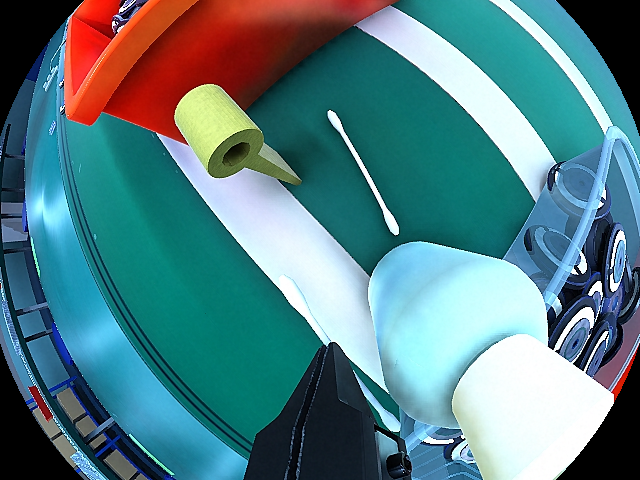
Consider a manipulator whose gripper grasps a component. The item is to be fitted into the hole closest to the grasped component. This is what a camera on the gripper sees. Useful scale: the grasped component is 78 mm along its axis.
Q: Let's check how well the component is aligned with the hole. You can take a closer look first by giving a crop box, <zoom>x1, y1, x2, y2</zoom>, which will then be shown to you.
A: <zoom>130, 130, 400, 400</zoom>
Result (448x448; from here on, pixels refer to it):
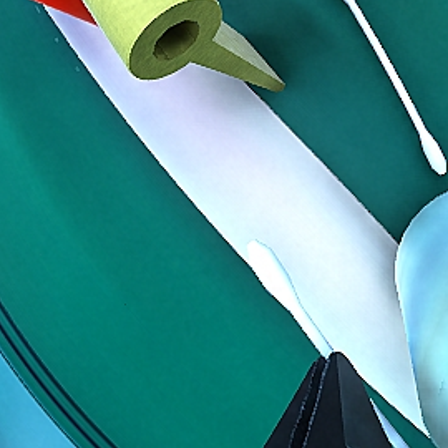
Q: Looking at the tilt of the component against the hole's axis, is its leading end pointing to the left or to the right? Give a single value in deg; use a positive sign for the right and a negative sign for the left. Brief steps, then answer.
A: Leading end at (250, 241)
50 mm back along its center line: (390, 433)
If it were straight, that would be at (409, 420)
The difference has a component of 23.2 px to the left
At about 4.72 px/mm, that's 23.2 / 4.72 = 4.9 mm
Its tail end leans asin(4.9 / 50) = 6° that way, so its leading end points to the right
So: +6
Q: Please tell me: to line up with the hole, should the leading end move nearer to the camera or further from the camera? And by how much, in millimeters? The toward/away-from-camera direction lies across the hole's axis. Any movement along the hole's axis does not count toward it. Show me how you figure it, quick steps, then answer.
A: Leading end at (250, 241), hole at (177, 41)
Gap along the axis ≈ 33.3 mm
Pushed straight in, it lands at (150, 109)
Its miss has a component of 37.7 px further from the camera
Scale that way ≈ 2.54 px/mm
Offset = 37.7 / 2.54 = 14.8 mm
So: Nearer, 14.8 mm
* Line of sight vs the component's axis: 90°
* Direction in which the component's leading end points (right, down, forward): [-0.55, -0.83, 0.04]
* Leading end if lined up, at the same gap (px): (301, 197)
